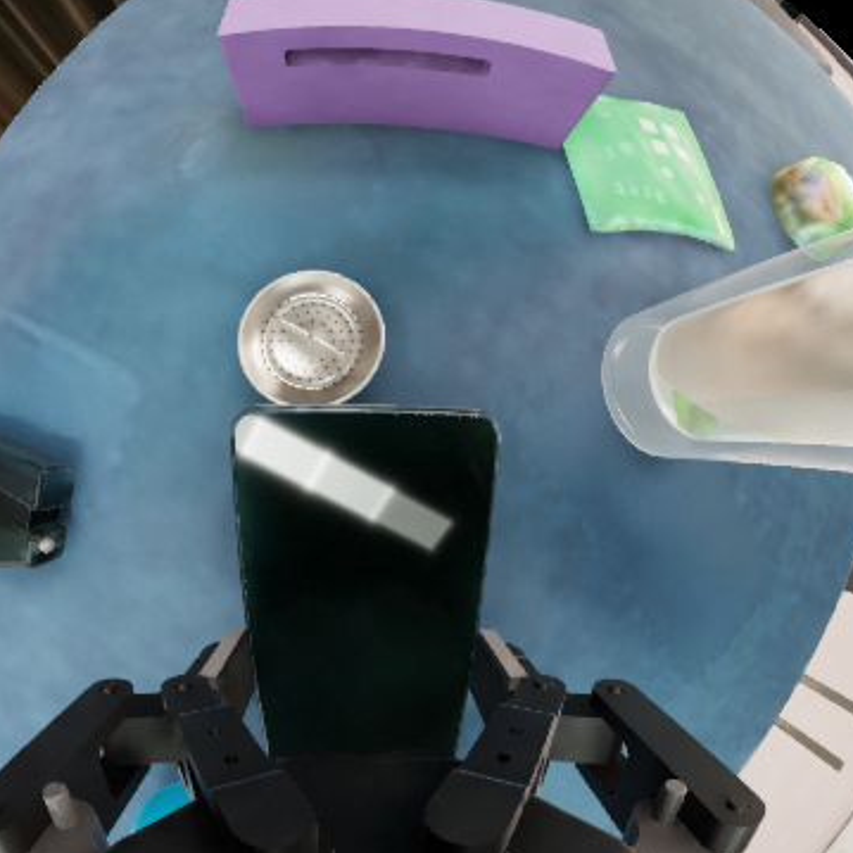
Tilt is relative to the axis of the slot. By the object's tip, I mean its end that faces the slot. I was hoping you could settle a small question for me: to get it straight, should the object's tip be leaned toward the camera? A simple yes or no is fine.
No

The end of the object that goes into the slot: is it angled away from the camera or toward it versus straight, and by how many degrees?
Toward the camera, 10°

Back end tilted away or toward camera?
away

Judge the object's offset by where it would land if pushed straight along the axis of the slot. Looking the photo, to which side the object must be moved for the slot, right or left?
Right

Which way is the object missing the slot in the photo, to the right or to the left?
It's missing it to the left.

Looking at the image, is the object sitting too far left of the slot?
Yes

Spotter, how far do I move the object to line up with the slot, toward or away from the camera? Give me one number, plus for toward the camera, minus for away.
-4 mm
